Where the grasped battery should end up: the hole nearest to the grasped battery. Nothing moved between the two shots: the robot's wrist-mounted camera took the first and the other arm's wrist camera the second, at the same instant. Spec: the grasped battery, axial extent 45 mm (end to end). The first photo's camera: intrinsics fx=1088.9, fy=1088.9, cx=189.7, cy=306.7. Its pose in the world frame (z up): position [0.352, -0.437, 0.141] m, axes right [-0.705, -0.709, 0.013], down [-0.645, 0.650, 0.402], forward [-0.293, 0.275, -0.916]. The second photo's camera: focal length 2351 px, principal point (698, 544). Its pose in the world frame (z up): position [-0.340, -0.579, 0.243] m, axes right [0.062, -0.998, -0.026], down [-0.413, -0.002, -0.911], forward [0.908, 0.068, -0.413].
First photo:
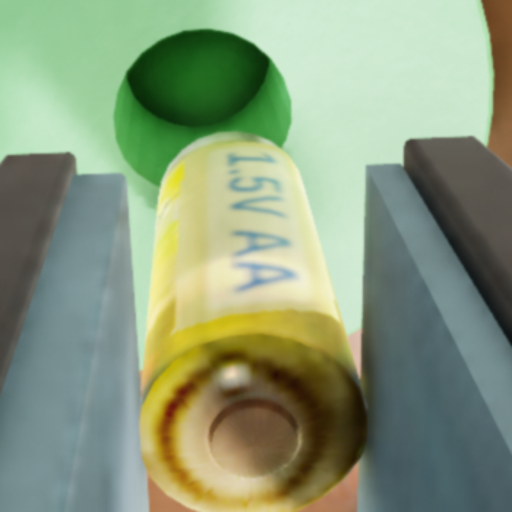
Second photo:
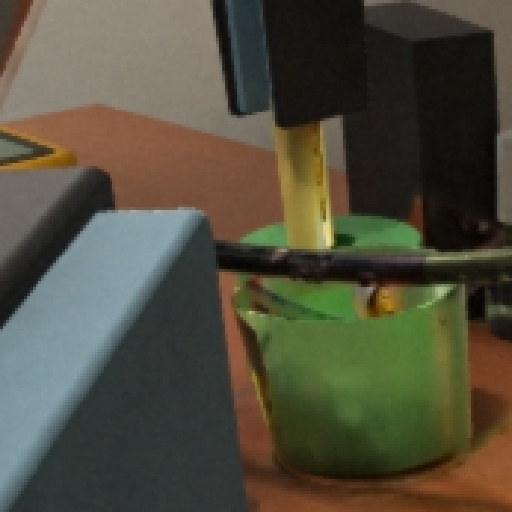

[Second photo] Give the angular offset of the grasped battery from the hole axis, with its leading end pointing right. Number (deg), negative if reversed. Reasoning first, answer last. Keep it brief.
Leading end at (311, 244)
30 mm back along its center line: (299, 145)
If it were straight, that would be at (301, 145)
The difference has a component of 1.8 px left
At about 3.46 px/mm, that's 1.8 / 3.46 = 0.5 mm
Its back end leans asin(0.5 / 30) = 1° that way, so its leading end points right
Answer: 1
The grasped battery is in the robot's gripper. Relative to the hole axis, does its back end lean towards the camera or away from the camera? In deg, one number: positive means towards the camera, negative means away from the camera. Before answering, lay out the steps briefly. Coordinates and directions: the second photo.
If it were straight, the grasped battery would be seen about 73° from end-on
It's seen about 74° from end-on
Its back end leans 74 - 73 = 1° away from the camera, so its leading end points towards the camera
Answer: -1
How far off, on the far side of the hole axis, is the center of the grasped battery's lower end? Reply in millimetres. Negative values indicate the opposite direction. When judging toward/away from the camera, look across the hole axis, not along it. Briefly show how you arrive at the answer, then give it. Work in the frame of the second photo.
The second photo: leading end at (311, 244), hole at (327, 241)
The first photo: leading end at (231, 199), hole at (202, 119)
Let g be the gap along the axis, d the offset away from the second photo's camera, and s the offset to the right in the second photo
s ≈ -5.1 mm
In the second photo it looks -0.6 mm out along the axis: 0.96 g + 0.29 d = -0.6
In the first photo it looks 2.0 mm across the axis (right is positive): -0.79 d + 0.61 s = 2.0
Solving: g = 1.3 mm, d = -6.5 mm
Answer: -6.5
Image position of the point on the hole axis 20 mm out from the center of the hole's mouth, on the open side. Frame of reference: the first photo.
(208, 181)
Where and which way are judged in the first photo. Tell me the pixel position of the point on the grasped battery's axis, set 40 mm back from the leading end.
(251, 400)
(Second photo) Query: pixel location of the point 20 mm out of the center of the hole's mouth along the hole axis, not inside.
(321, 176)
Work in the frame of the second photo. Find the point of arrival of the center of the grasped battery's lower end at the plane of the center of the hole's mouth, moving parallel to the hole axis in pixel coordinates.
(311, 249)
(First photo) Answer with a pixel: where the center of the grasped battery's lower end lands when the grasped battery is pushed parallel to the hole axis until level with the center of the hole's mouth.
(230, 195)
